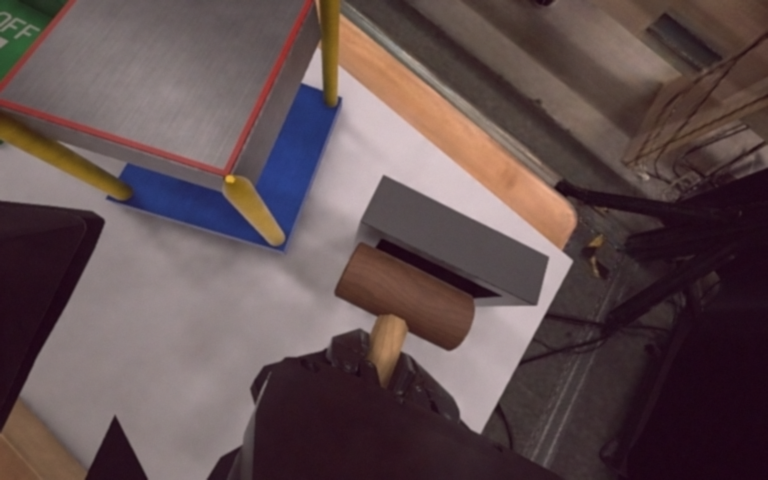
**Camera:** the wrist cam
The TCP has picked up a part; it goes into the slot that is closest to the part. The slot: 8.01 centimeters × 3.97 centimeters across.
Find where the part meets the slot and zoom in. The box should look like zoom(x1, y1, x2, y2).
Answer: zoom(290, 170, 550, 430)
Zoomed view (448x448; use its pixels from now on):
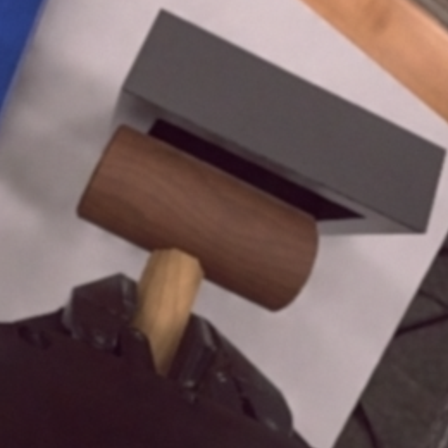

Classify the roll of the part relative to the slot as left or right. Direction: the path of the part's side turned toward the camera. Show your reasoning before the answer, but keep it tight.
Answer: Across its leading end, its midline runs from [120, 126] to [305, 217]
Matched to the slot, that would run from [120, 124] to [304, 218]
So it's rolled about 2° left
=> left

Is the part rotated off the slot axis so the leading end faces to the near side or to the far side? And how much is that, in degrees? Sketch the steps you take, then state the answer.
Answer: If it were straight, the part would be seen about 76° from end-on
It's seen about 67° from end-on
Its back end leans 76 - 67 = 9° to the near side, so its leading end points to the far side
=> 9° to the far side

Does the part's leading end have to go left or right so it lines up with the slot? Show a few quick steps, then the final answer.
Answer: Leading end at [213, 172], slot at [245, 175]
Gap along the axis ≈ 4.7 mm
Pushed straight in, it lands at [218, 160]
Its miss has a component of 30.5 px left
Scale that way ≈ 2.73 px/mm
Offset = 30.5 / 2.73 = 11.2 mm
=> right

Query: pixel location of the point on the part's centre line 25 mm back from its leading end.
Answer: [188, 234]

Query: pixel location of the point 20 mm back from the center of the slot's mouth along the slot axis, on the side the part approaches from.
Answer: [225, 225]

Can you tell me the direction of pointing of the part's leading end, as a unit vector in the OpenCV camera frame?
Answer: [0.39, -0.81, 0.44]

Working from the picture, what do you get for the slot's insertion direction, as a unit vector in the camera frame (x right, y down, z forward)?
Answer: [0.40, -0.87, 0.29]

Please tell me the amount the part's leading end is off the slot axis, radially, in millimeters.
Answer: 12.5
